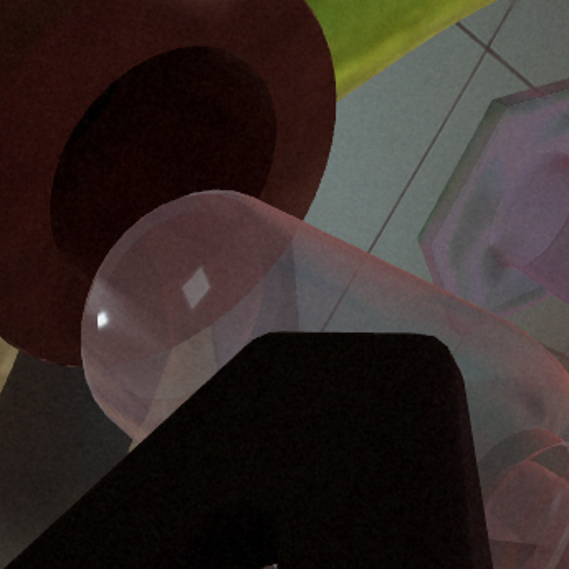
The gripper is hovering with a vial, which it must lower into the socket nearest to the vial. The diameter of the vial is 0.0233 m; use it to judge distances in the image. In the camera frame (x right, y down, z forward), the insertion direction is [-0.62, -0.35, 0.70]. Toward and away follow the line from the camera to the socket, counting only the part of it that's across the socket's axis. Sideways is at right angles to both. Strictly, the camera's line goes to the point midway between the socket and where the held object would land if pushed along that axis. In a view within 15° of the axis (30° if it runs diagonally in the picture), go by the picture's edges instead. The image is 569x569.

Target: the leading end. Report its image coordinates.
[184, 305]
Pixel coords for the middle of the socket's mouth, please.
[170, 172]
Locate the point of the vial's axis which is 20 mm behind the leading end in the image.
[319, 395]
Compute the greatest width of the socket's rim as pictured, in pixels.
274
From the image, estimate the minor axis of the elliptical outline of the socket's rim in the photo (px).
192
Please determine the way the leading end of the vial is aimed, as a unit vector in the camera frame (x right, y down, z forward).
[-0.59, -0.17, 0.79]
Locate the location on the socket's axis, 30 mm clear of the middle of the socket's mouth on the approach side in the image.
[403, 349]
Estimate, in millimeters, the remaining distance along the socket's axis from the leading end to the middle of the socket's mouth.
3.5 mm
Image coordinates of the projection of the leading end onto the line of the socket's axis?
[193, 189]
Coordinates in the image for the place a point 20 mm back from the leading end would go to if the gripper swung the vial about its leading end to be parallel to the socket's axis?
[325, 432]
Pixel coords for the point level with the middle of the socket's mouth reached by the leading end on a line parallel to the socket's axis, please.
[163, 286]
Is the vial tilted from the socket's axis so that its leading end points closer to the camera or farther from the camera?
Farther
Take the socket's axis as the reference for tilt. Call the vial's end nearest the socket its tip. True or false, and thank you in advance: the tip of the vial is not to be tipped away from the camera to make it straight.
True
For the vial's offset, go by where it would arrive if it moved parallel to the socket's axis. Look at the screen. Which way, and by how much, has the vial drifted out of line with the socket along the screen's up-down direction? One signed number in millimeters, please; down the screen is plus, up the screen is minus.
+8.4 mm
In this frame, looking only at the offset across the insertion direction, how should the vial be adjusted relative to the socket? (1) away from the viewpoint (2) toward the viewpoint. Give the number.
2
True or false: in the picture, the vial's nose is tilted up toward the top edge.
False
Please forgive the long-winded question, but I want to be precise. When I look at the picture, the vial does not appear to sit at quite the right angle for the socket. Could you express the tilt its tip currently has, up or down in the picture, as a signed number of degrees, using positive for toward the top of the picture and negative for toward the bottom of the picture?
-5°
